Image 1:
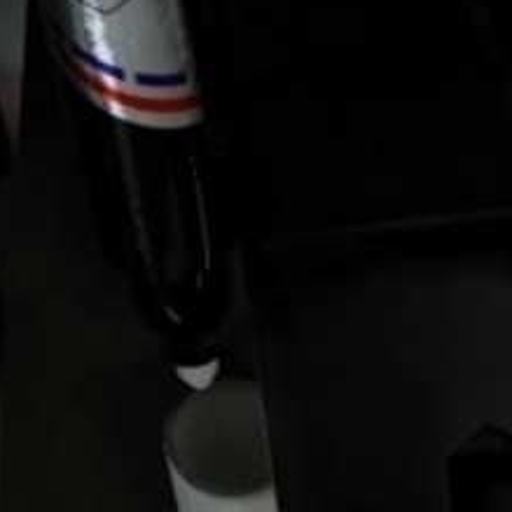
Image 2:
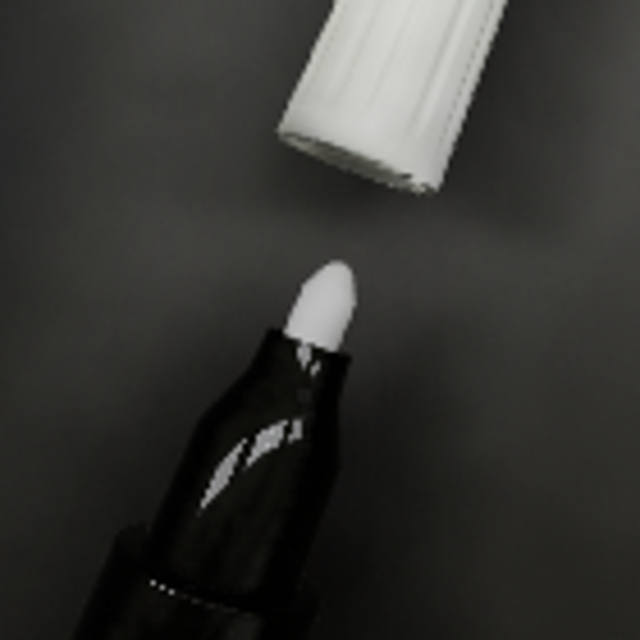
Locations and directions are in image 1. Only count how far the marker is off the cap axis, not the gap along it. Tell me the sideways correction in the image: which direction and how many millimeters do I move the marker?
Right, 1.9 mm
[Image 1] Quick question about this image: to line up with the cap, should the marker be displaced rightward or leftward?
It should be displaced rightward.
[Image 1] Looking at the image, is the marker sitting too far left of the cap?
Yes
